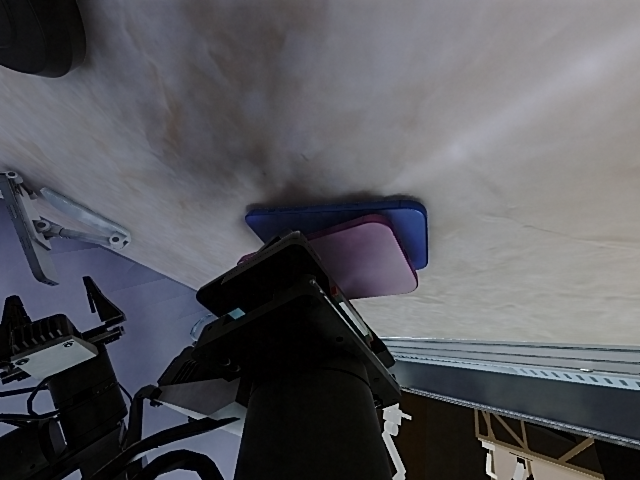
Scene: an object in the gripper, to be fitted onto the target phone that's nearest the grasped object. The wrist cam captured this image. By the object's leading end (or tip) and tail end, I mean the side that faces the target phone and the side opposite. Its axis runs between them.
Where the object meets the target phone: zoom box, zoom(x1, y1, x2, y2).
zoom(170, 40, 560, 430)
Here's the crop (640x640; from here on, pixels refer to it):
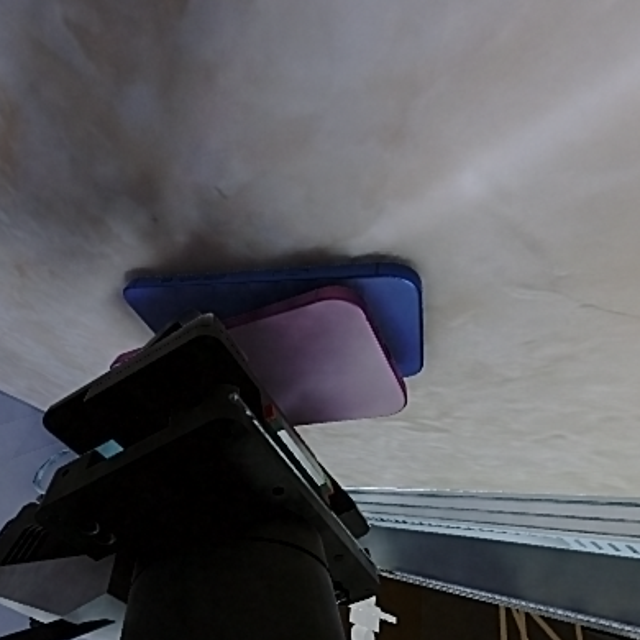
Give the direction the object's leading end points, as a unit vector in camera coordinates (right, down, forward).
[0.27, -0.65, 0.71]
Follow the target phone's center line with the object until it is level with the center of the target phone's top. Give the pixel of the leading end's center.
(252, 347)
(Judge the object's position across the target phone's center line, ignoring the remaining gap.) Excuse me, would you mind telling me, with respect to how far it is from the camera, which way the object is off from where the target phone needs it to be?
Too far from the camera
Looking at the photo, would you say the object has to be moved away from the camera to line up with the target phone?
No
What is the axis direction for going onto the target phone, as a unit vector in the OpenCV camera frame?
[0.30, -0.79, 0.54]
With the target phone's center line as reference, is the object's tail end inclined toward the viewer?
yes
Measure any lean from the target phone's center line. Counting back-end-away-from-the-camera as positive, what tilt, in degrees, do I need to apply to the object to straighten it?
12.8 degrees
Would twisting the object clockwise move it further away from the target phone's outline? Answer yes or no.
No
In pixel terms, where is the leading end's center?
(242, 375)
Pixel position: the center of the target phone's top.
(259, 332)
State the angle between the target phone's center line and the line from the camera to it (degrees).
57.1
